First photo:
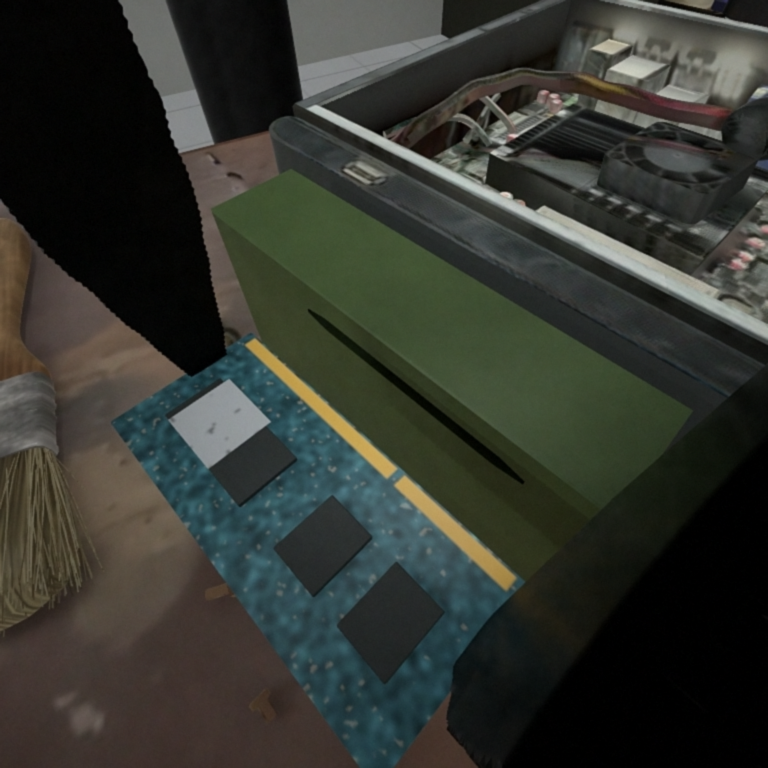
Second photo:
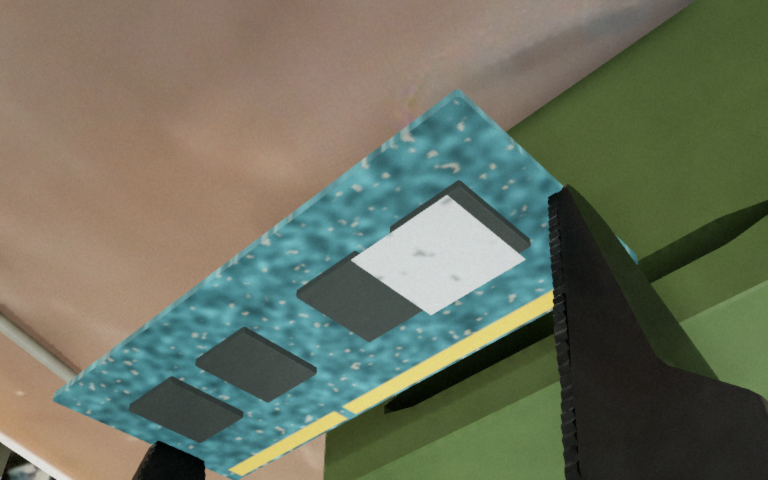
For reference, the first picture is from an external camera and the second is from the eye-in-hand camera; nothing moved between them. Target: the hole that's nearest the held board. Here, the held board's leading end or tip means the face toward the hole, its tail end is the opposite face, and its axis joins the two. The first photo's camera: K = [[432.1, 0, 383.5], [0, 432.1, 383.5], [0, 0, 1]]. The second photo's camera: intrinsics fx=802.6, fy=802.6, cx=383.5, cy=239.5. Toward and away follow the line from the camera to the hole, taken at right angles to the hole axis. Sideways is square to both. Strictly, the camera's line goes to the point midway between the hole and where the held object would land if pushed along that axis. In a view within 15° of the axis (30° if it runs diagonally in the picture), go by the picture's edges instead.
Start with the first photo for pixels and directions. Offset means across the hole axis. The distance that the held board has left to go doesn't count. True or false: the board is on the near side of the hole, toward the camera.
True

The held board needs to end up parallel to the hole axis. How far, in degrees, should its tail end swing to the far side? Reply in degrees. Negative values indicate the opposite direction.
1

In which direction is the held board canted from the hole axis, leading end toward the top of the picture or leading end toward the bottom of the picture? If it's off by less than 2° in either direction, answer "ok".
ok
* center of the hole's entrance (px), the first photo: (400, 384)
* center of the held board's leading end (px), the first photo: (364, 436)
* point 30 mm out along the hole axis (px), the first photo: (300, 469)
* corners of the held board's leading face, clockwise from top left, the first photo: (251, 332), (529, 585), (527, 587), (252, 335)
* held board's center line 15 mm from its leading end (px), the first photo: (296, 495)
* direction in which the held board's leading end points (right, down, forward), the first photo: [0.71, -0.58, 0.40]
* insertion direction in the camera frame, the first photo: [0.71, -0.59, 0.39]
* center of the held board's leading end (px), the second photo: (405, 386)
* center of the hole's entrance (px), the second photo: (553, 320)
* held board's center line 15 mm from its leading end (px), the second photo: (318, 334)
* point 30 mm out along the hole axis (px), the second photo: (418, 213)
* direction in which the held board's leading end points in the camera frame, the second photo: [0.69, 0.50, 0.52]
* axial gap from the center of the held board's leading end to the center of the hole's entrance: 0.021 m
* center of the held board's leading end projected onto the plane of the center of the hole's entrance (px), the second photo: (505, 448)
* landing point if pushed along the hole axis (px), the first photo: (443, 368)

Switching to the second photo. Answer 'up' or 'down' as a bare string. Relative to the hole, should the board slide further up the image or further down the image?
up

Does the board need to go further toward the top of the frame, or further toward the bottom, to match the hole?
Further toward the top
